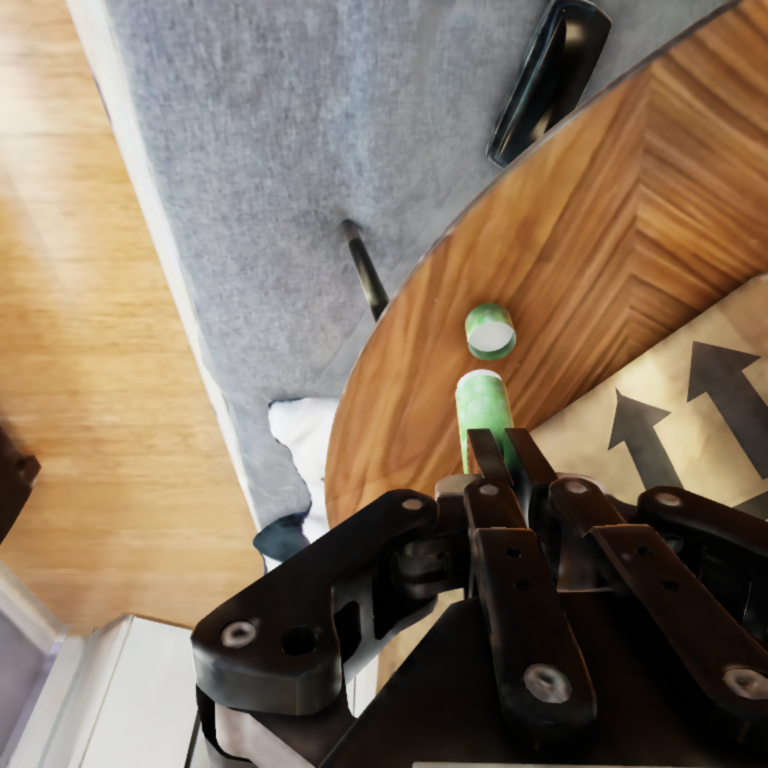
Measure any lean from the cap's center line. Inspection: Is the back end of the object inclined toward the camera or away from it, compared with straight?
The back end is inclined 8° away from the camera.

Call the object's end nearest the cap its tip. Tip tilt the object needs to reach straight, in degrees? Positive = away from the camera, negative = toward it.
+8°

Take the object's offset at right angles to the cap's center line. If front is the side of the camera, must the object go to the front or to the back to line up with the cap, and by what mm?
To the front, 3.8 mm.

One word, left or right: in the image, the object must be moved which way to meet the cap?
right
